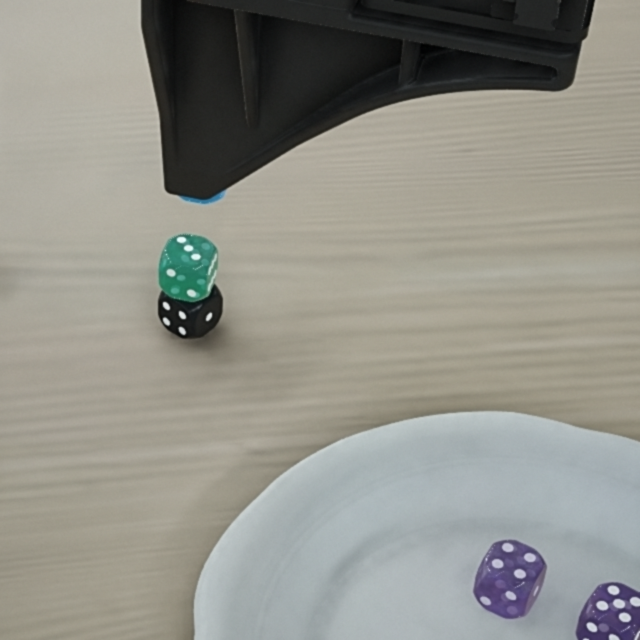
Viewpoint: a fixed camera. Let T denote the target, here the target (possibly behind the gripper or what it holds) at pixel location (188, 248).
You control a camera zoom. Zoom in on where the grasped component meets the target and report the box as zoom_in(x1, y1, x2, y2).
zoom_in(110, 150, 260, 300)
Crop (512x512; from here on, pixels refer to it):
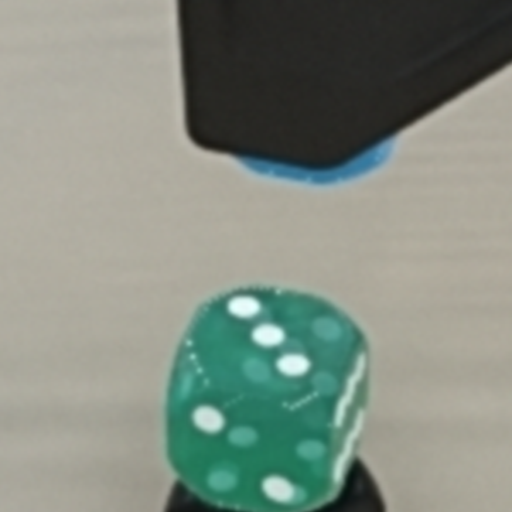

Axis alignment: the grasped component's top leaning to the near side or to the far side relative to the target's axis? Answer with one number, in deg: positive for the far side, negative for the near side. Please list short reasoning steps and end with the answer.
Bottom at [312, 134]
10 mm back along its center line: [311, 31]
If it were straight, that would be at [313, 32]
The difference has a component of 0.4 px to the far side
At about 7.74 px/mm, that's 0.4 / 7.74 = 0.1 mm
Its top leans asin(0.1 / 10) = 1° that way, so its bottom points to the near side
Final answer: +1

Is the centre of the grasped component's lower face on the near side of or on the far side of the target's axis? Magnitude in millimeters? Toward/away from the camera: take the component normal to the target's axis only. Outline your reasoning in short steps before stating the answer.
Bottom at [312, 134], target at [268, 335]
Gap along the axis ≈ 21.3 mm
Pushed straight on, it lands at [309, 341]
Its miss has a component of 5.8 px to the near side
Scale that way ≈ 7.87 px/mm
Offset = 5.8 / 7.87 = 0.7 mm
Final answer: 0.7 mm to the near side

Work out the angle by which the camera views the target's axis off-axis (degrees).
50
